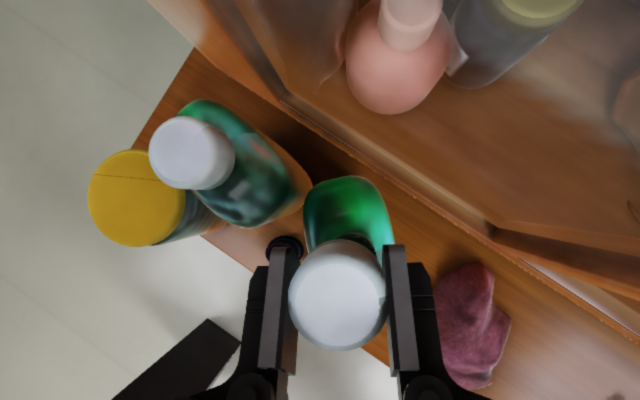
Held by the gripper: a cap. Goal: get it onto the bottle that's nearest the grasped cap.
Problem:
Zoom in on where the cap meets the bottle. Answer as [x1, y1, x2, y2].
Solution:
[270, 200, 420, 350]
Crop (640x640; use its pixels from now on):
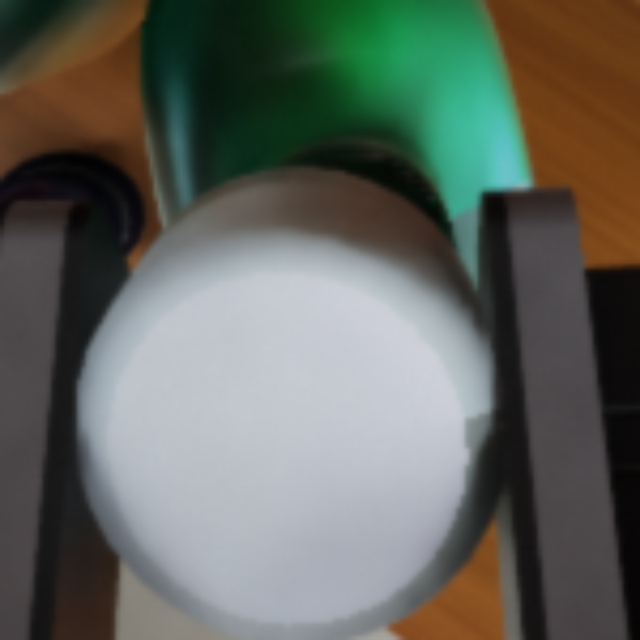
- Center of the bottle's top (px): [346, 281]
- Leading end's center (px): [302, 347]
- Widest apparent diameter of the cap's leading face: 368 px
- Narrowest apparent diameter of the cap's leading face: 353 px
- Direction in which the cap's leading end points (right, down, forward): [0.11, -0.07, 0.99]
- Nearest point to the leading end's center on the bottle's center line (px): [347, 320]
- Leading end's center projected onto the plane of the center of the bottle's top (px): [307, 305]

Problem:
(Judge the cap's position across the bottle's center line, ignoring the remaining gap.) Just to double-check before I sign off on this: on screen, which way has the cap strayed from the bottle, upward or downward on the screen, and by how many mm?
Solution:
Downward, 2.4 mm

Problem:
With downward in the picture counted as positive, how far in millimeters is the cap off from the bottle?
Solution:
+2.4 mm

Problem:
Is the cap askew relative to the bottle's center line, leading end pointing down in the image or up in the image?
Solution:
Up

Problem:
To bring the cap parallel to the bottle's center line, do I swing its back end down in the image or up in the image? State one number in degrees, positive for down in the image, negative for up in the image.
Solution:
-4
